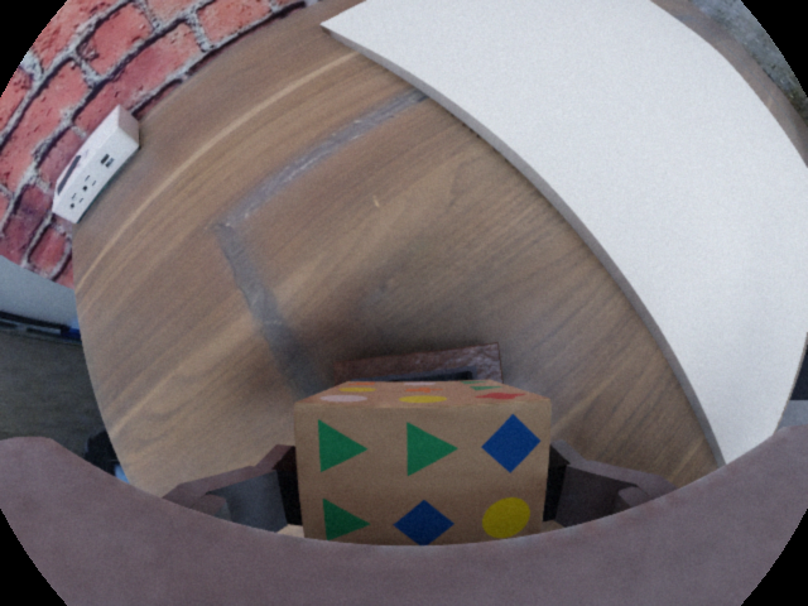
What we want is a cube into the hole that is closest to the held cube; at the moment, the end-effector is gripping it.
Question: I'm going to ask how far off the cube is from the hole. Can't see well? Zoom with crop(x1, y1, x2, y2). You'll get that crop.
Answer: crop(310, 350, 550, 590)
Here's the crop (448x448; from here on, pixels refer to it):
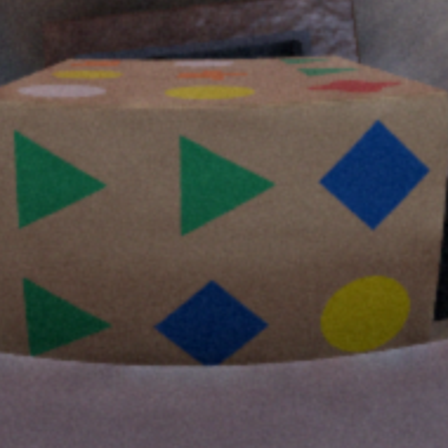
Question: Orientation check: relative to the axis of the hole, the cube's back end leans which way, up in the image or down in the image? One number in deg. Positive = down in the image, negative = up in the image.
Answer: 2
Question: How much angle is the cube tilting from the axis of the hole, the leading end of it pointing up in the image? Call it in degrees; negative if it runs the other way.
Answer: 2
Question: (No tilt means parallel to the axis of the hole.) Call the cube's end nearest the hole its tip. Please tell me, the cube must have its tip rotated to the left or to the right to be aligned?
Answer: To the right.
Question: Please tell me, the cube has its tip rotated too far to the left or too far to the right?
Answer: Too far to the left.
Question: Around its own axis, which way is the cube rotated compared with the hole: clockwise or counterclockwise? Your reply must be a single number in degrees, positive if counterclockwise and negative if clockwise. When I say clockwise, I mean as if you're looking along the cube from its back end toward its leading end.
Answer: -6
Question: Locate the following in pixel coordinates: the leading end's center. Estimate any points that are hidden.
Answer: (203, 189)
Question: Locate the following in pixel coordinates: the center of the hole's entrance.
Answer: (203, 159)
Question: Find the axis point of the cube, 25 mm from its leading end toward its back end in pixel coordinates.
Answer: (206, 236)
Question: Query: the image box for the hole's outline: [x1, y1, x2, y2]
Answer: [83, 38, 321, 265]
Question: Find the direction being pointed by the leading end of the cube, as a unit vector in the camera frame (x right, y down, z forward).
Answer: [0.03, 0.16, 0.99]
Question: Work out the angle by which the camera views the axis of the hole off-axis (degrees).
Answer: 13
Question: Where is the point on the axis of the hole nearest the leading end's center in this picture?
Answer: (200, 194)
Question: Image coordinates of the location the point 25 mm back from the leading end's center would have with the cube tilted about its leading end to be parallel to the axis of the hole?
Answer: (199, 230)
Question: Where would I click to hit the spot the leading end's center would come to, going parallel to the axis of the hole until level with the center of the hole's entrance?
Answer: (206, 156)
